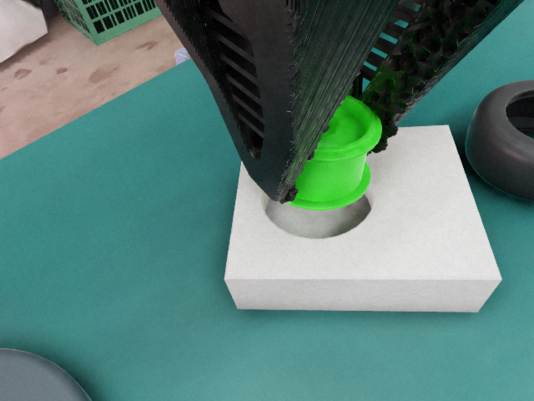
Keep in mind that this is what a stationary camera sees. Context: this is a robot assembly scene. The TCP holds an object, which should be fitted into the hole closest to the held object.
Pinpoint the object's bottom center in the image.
[315, 175]
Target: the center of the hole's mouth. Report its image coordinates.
[316, 191]
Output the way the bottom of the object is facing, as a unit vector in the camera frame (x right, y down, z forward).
[0.01, 0.70, 0.71]
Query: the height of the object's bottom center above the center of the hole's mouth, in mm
8
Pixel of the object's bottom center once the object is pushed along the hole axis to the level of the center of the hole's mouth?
[315, 190]
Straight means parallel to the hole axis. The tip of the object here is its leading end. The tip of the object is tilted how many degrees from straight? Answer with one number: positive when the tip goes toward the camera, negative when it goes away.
+6°
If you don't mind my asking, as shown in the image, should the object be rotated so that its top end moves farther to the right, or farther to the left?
Its top end should move 6° farther to the left.
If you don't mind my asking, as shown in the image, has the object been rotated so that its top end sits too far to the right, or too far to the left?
Its top end sits 6° too far to the right.
